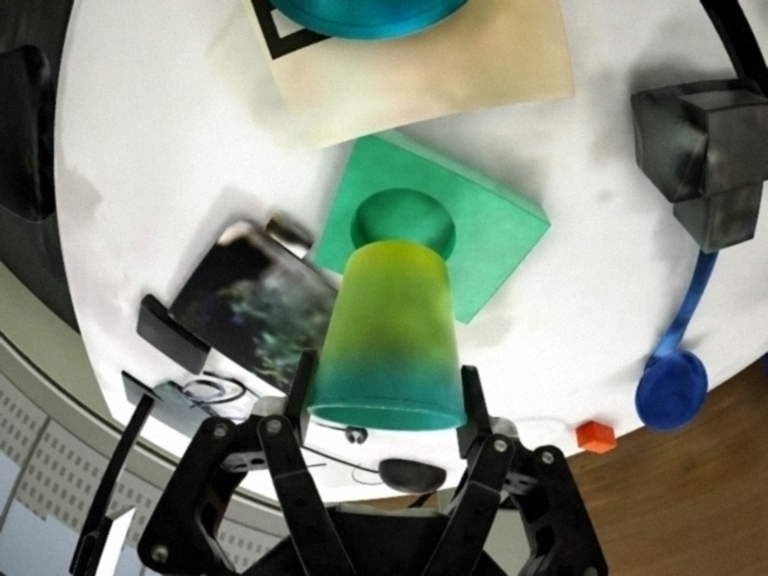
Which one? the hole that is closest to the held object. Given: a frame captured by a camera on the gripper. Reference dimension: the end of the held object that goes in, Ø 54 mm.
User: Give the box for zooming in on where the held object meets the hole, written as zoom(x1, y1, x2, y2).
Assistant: zoom(190, 130, 530, 470)
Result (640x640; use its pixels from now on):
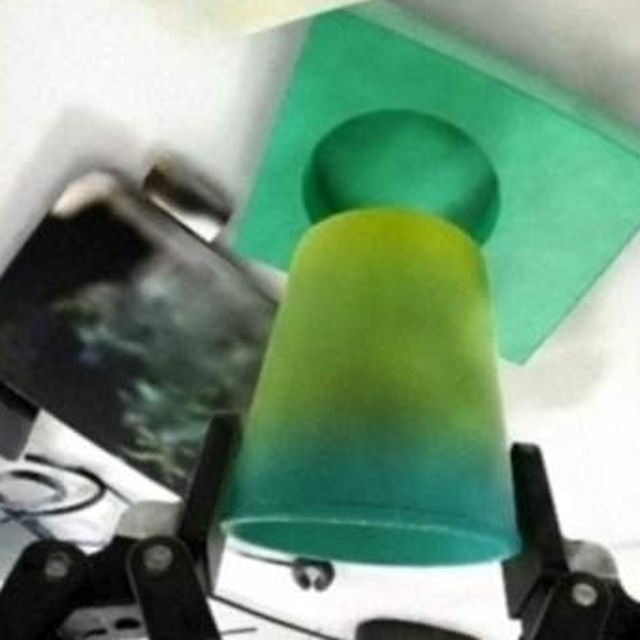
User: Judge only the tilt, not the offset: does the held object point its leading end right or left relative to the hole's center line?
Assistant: left
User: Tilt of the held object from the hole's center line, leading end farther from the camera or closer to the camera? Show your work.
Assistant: If it were straight, the held object would be seen about 39° from end-on
It's seen about 56° from end-on
Its back end leans 56 - 39 = 17° farther from the camera, so its leading end points closer to the camera
Final answer: closer
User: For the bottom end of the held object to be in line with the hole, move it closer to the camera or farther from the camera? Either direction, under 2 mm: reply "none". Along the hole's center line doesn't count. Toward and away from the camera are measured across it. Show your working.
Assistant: Leading end at (390, 263), hole at (399, 200)
Gap along the axis ≈ 20.3 mm
Pushed straight in, it lands at (398, 220)
Its miss has a component of 20.8 px farther from the camera
Scale that way ≈ 2.83 px/mm
Offset = 20.8 / 2.83 = 7.3 mm
Final answer: closer
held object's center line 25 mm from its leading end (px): (384, 347)
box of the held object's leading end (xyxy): [296, 203, 484, 311]
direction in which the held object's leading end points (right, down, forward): [0.08, -0.85, 0.51]
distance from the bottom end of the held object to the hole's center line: 7.4 mm
